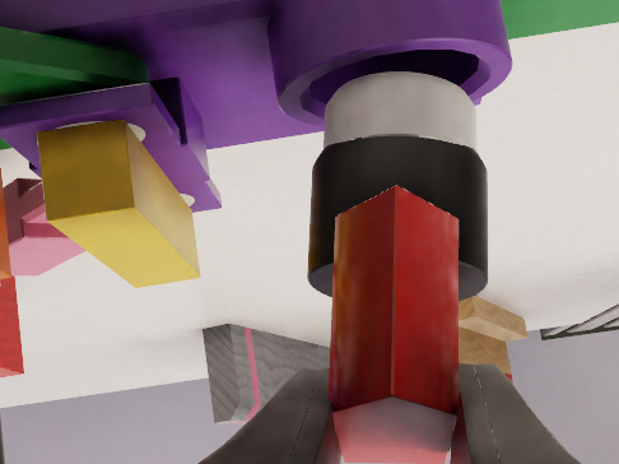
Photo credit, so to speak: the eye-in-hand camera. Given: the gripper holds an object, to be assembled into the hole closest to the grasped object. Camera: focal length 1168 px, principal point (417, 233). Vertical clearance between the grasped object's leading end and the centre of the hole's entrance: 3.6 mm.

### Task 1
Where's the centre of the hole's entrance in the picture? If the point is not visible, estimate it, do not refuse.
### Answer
(396, 87)
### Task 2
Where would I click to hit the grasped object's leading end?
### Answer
(401, 101)
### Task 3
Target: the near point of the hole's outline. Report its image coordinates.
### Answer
(390, 54)
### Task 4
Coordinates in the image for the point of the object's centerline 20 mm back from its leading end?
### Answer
(398, 237)
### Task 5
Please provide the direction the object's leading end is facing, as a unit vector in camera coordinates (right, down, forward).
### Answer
[0.01, -0.94, 0.33]
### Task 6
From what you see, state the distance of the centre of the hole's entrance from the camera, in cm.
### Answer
16.9 cm
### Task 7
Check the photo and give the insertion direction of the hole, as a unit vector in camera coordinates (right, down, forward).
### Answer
[-0.17, -0.96, 0.21]
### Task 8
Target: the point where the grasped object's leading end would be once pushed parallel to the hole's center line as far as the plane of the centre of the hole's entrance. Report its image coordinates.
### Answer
(397, 77)
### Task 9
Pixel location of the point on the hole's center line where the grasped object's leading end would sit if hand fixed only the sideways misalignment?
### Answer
(400, 111)
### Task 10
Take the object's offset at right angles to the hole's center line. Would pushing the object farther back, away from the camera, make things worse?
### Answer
No
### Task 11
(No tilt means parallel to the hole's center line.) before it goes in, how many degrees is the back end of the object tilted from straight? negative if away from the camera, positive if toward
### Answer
+8°
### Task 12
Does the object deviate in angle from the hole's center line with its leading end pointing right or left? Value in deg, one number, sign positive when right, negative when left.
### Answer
10
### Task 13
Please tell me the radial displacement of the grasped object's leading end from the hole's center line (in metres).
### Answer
0.0044
